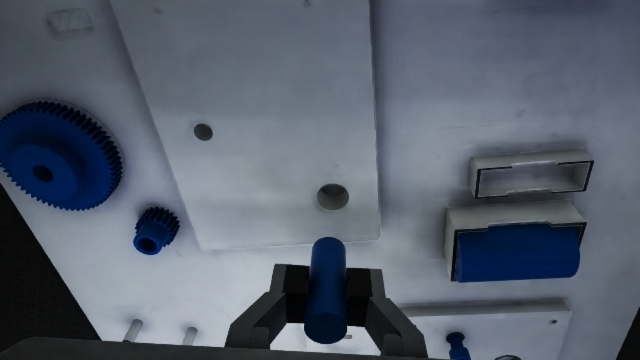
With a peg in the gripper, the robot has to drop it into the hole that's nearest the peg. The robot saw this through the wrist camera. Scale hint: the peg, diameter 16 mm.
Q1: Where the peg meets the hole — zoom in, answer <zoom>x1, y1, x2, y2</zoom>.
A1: <zoom>190, 120, 430, 360</zoom>
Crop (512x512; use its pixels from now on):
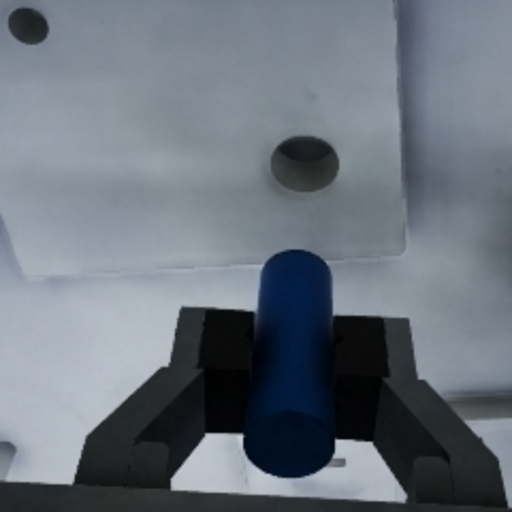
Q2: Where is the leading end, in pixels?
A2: (296, 278)
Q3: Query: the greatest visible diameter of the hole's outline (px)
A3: 69
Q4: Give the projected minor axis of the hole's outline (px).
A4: 56
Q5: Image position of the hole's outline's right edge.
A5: (338, 166)
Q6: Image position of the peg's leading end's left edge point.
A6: (260, 276)
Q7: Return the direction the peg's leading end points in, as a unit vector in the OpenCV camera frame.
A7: [0.05, -0.44, 0.90]
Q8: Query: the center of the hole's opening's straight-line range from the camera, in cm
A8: 21.1 cm
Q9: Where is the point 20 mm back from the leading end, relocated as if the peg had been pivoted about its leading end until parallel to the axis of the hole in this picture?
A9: (293, 345)
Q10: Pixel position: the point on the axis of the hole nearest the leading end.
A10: (301, 244)
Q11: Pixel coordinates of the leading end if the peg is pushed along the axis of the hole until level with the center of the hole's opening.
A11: (299, 197)
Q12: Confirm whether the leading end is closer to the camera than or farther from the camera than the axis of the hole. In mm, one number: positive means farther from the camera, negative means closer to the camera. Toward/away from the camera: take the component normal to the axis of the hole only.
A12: 9.9
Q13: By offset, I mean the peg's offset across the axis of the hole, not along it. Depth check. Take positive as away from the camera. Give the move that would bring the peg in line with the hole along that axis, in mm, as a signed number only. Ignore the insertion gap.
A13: -9.9
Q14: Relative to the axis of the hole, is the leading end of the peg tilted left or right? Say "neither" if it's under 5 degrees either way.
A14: neither
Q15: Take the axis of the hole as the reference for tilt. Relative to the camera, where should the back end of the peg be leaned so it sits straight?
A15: Away from the camera
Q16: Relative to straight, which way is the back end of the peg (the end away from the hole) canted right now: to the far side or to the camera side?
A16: Camera side
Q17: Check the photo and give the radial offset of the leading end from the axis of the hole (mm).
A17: 10.0
